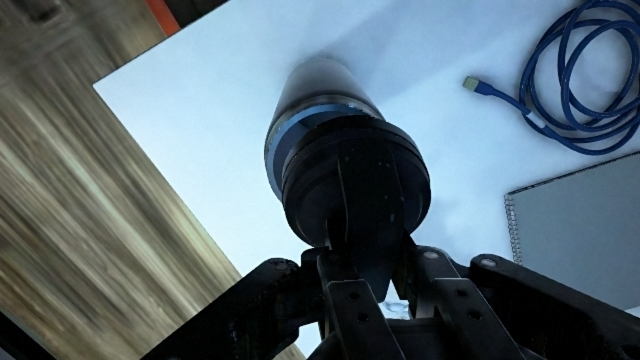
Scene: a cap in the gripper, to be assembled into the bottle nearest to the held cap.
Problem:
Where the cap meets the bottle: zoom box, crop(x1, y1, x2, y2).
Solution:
crop(180, 0, 490, 310)
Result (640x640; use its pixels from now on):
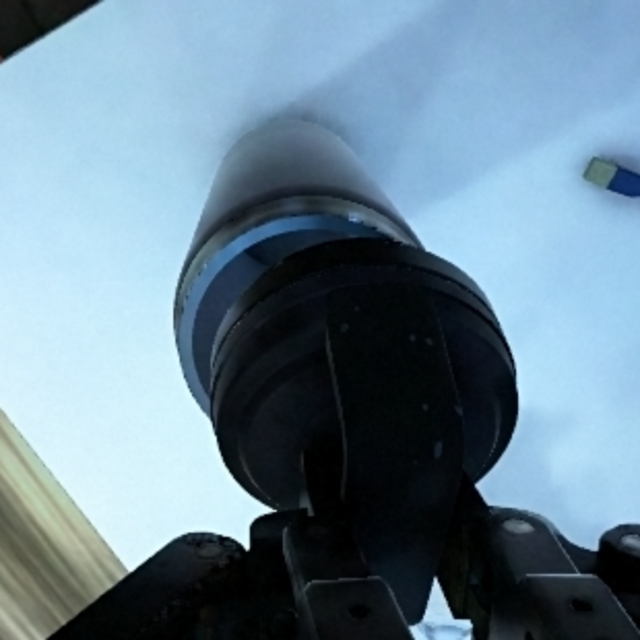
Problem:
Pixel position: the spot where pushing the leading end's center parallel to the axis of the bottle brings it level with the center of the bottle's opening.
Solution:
(347,331)
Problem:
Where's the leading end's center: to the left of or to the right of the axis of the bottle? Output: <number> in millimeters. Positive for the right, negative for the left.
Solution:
+11.2
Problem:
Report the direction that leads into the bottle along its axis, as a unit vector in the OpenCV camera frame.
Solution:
[-0.03, -0.42, 0.91]
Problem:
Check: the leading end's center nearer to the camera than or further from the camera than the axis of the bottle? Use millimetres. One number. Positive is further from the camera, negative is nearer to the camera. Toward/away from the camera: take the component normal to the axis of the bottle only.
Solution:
-2.3
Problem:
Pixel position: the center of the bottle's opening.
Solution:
(311,346)
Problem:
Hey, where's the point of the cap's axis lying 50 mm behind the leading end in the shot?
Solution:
(377,486)
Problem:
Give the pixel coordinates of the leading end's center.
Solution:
(351,347)
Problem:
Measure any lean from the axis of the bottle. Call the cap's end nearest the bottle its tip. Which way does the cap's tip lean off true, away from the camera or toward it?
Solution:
Toward
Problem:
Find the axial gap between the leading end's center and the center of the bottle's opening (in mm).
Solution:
11.6 mm
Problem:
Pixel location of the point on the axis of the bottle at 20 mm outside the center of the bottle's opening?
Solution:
(316,375)
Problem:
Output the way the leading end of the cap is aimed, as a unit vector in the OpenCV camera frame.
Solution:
[-0.05, -0.65, 0.76]
